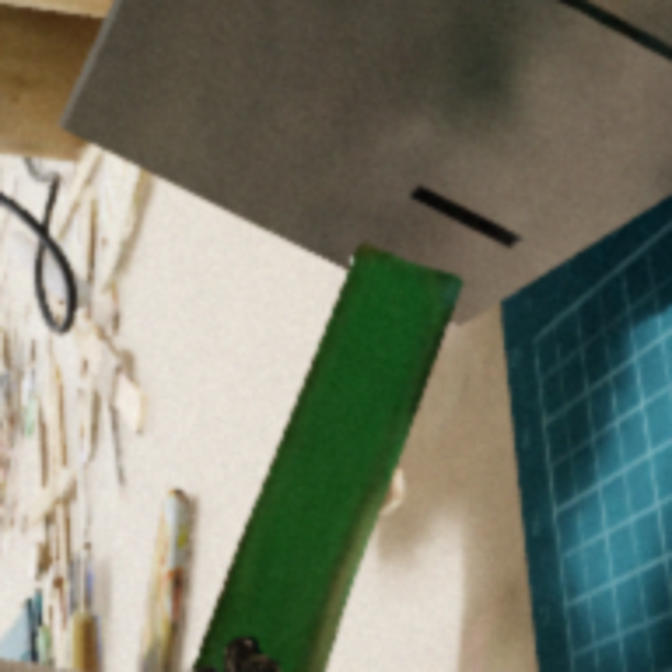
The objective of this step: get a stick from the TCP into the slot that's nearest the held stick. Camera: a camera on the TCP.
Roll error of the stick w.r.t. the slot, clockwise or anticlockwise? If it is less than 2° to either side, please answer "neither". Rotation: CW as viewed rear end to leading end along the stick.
anticlockwise

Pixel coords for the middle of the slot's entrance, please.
(466, 217)

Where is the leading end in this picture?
(411, 261)

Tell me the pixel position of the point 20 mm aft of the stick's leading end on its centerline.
(331, 477)

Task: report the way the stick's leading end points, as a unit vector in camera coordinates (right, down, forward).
[0.35, -0.85, 0.40]

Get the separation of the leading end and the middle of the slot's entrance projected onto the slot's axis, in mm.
6.8

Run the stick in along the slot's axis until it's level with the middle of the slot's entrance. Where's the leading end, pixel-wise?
(436, 193)

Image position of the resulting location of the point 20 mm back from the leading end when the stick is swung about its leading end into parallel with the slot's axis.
(331, 476)
